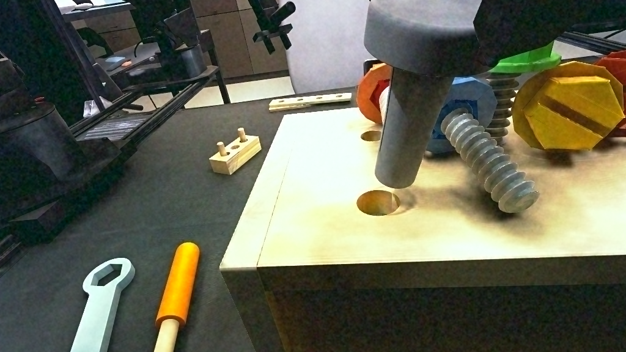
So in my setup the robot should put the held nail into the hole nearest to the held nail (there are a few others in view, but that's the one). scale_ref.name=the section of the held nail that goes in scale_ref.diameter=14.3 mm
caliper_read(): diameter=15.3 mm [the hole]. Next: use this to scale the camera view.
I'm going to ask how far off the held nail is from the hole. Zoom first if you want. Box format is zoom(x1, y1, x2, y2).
zoom(250, 20, 540, 310)
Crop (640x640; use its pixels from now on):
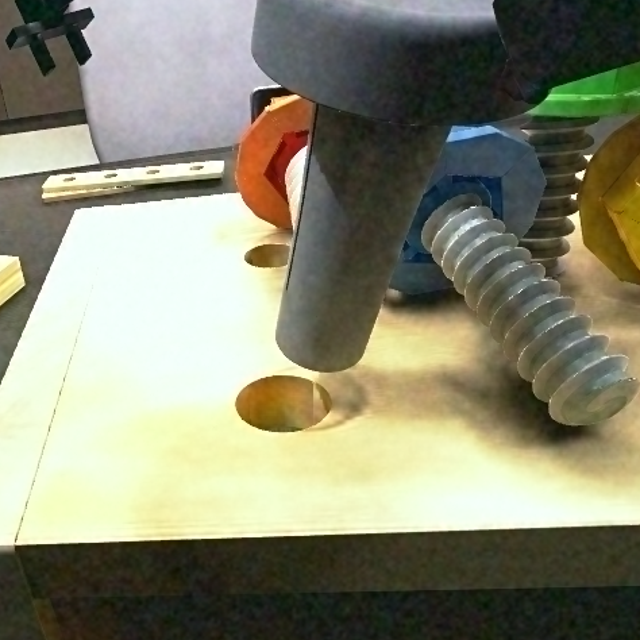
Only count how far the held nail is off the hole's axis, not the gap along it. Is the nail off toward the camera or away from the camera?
away from the camera
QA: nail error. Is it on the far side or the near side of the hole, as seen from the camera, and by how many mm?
Far side, 3.0 mm
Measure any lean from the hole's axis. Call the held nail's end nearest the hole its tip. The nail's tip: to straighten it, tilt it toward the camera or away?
Toward, by 11°.
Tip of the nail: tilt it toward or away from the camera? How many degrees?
Toward, 11°
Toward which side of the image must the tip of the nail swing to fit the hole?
Right
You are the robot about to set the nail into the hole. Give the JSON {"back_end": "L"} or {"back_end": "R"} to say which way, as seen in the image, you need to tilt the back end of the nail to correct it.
{"back_end": "L"}
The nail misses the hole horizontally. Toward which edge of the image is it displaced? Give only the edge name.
right
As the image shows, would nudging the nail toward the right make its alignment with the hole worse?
Yes
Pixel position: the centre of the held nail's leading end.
[319, 341]
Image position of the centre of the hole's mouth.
[282, 402]
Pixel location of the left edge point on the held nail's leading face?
[274, 336]
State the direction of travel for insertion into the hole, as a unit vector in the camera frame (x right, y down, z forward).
[0.14, 0.84, 0.53]
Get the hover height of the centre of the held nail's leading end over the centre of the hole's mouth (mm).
9.7
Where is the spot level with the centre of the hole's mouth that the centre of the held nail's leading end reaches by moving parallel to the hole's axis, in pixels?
[319, 390]
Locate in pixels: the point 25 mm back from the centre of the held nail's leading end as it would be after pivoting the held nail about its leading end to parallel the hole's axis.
[317, 190]
